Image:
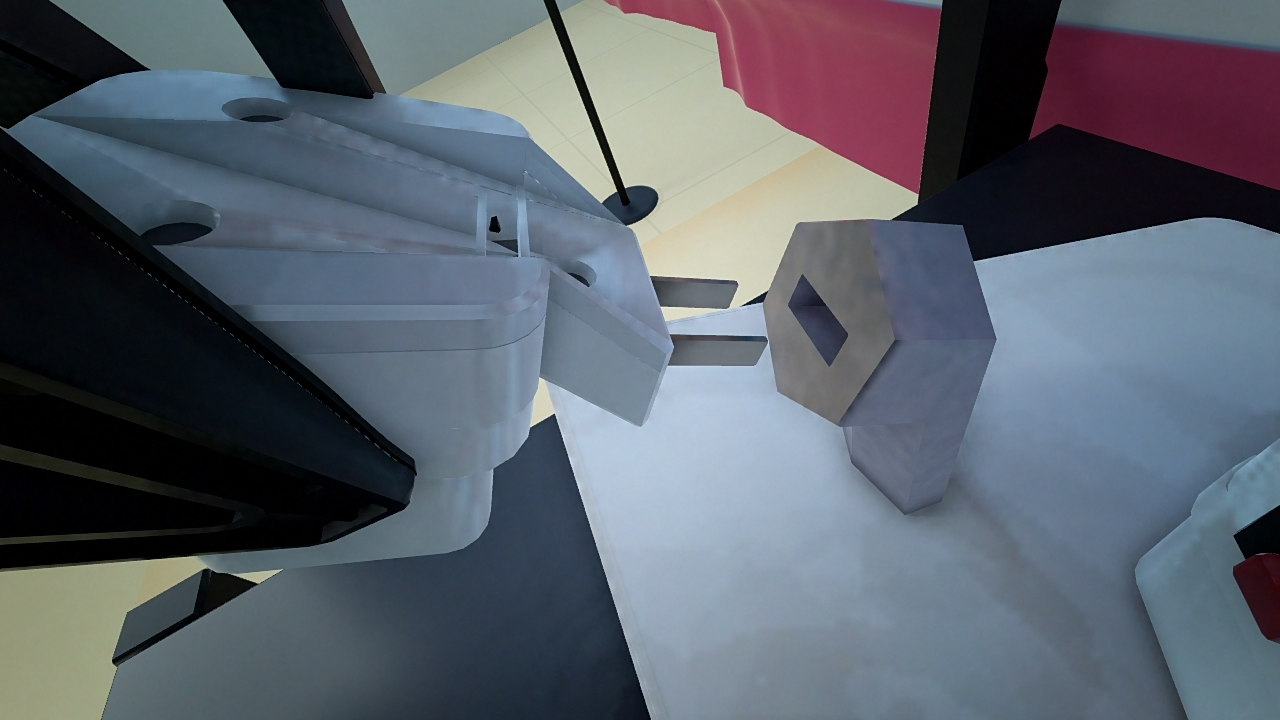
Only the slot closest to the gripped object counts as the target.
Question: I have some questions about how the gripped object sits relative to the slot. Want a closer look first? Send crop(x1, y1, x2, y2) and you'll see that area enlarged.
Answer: crop(380, 100, 940, 660)
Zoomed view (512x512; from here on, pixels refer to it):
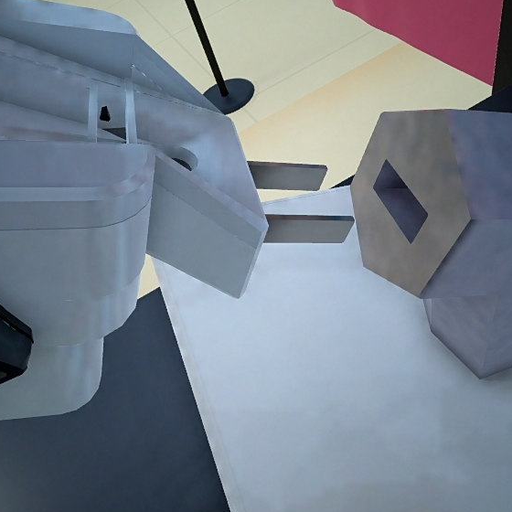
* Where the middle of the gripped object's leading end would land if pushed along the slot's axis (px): [396, 202]

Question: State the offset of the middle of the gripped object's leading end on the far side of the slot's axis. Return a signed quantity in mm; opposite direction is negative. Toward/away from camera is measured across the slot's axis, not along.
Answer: +0.3

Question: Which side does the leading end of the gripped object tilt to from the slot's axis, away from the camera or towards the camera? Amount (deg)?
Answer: 1° away
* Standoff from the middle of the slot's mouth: 11.8 mm
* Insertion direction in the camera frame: [0.96, -0.02, 0.27]
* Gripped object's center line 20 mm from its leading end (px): [217, 199]
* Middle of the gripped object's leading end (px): [334, 202]

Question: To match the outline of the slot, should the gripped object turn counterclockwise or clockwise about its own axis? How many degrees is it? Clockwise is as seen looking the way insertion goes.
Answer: 3° counterclockwise

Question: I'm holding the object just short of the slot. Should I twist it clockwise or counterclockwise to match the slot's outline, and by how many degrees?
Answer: Counterclockwise, 3 degrees.
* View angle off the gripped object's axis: 61°
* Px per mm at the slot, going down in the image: 5.9

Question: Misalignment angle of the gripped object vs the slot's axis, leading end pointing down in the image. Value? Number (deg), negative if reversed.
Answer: +1
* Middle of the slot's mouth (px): [397, 199]
